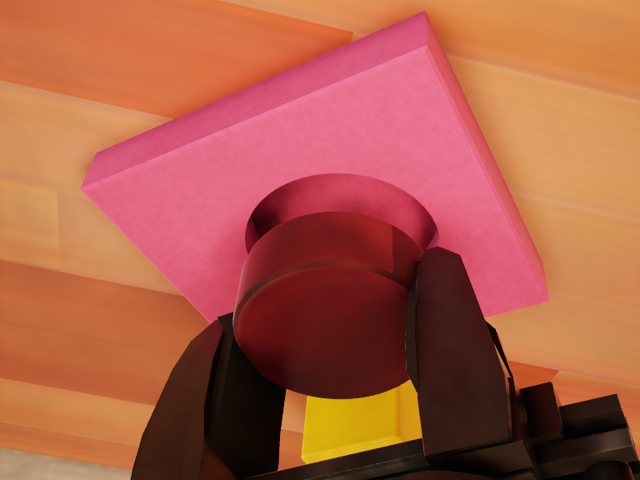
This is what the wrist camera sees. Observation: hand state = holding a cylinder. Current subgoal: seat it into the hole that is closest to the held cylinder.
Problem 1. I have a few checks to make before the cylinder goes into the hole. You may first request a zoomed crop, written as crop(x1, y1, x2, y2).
crop(170, 100, 480, 410)
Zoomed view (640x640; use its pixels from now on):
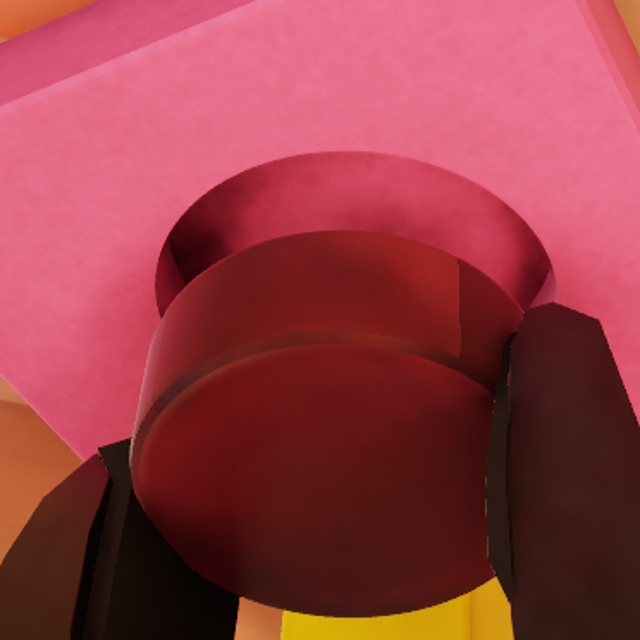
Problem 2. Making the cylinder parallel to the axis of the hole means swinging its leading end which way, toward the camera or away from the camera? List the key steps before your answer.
Leading end at x=346, y=376
10 mm back along its center line: x=343, y=445
If it were straight, that would be at x=341, y=449
The difference has a component of 4.5 px toward the camera
At about 6.21 px/mm, that's 4.5 / 6.21 = 0.7 mm
Its rear end leans asin(0.7 / 10) = 4° that way, so its leading end points away from the camera
So: Toward
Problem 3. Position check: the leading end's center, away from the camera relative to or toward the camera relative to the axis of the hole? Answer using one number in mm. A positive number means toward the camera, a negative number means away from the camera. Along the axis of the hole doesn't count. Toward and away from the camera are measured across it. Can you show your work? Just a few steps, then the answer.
Leading end at x=346, y=376, hole at x=354, y=305
Gap along the axis ≈ 8.8 mm
Pushed straight in, it lands at x=351, y=316
Its miss has a component of 11.3 px away from the camera
Scale that way ≈ 6.32 px/mm
Offset = 11.3 / 6.32 = 1.8 mm
So: -1.8
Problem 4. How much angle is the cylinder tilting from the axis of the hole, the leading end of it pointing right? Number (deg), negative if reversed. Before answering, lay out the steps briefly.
Leading end at x=346, y=376
10 mm back along its center line: x=343, y=445
If it were straight, that would be at x=341, y=449
The difference has a component of 1.8 px right
At about 9.84 px/mm, that's 1.8 / 9.84 = 0.2 mm
Its rear end leans asin(0.2 / 10) = 1° that way, so its leading end points left
So: -1
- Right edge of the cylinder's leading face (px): x=543, y=389
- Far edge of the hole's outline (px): x=345, y=433
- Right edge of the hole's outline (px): x=556, y=320
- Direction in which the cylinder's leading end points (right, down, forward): [0.05, -0.66, 0.75]
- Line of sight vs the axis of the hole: 46°
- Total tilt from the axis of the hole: 4°
